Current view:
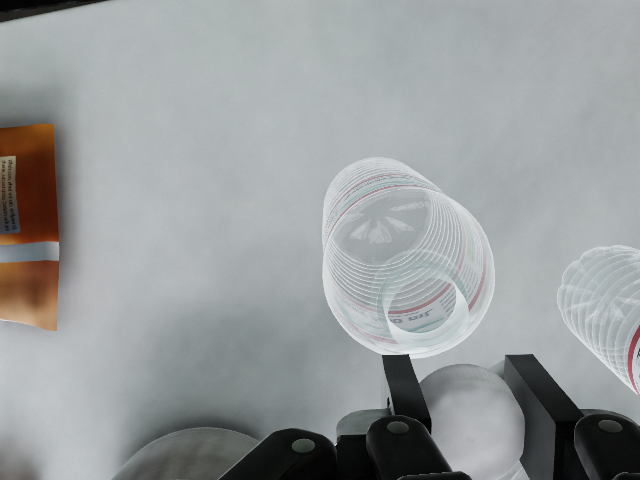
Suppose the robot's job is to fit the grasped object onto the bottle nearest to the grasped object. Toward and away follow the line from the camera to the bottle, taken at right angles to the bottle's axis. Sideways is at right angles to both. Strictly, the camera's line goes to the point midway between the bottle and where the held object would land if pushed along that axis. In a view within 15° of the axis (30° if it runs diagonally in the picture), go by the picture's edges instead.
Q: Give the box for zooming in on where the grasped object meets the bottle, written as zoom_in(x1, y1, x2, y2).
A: zoom_in(290, 140, 630, 480)
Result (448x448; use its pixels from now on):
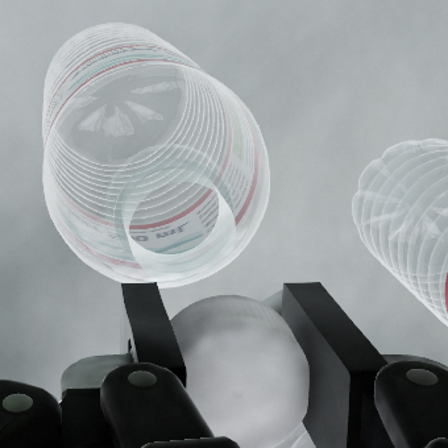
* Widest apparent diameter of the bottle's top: 122 px
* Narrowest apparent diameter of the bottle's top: 112 px
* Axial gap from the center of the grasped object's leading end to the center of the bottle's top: 40.8 mm
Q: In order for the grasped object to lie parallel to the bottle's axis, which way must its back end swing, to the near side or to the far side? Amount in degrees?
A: Far side, 1°
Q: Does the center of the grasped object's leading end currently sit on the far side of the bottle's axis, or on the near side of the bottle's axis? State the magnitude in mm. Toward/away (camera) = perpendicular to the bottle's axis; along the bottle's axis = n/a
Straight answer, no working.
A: Far side, 15.3 mm
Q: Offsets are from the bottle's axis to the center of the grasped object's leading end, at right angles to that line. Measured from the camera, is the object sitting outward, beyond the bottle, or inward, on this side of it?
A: Outward
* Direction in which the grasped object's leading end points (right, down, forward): [0.01, -0.21, 0.98]
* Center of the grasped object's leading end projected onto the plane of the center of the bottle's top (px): [188, 277]
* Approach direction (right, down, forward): [0.00, -0.22, 0.98]
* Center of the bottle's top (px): [174, 217]
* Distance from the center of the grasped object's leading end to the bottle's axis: 15.6 mm
